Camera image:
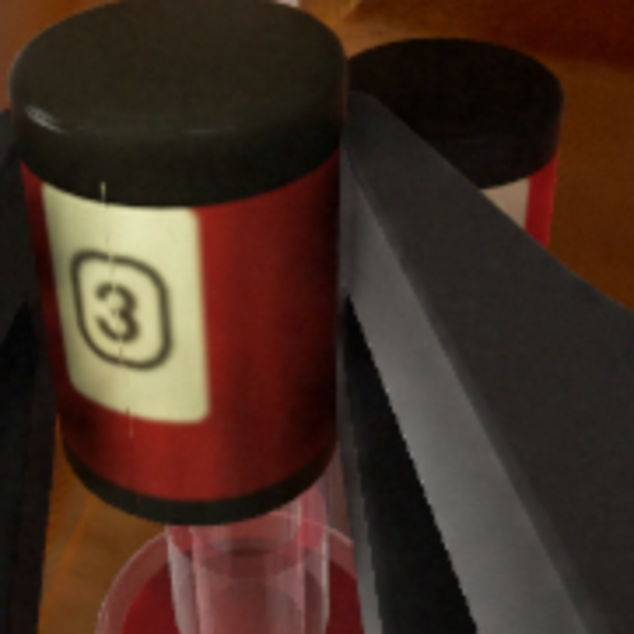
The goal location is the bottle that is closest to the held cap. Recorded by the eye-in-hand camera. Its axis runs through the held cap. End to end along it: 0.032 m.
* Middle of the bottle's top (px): (245,512)
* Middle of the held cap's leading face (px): (198,421)
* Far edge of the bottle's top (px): (239,453)
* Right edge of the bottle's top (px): (327,508)
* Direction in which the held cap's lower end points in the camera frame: [0.09, 0.87, 0.49]
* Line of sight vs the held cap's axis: 48°
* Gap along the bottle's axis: 9 mm
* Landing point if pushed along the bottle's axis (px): (205,500)
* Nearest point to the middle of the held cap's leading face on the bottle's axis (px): (240,432)
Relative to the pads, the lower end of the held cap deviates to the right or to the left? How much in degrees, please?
0°
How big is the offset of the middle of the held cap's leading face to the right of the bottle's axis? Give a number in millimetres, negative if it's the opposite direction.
-3
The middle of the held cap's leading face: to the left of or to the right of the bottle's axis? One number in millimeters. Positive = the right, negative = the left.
-3
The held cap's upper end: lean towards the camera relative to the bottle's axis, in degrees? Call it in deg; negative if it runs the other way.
-1
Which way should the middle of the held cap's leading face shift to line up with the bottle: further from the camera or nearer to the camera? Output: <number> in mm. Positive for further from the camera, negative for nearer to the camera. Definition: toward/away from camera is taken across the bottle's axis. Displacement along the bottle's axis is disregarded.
-1
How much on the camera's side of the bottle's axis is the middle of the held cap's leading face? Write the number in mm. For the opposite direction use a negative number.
-1
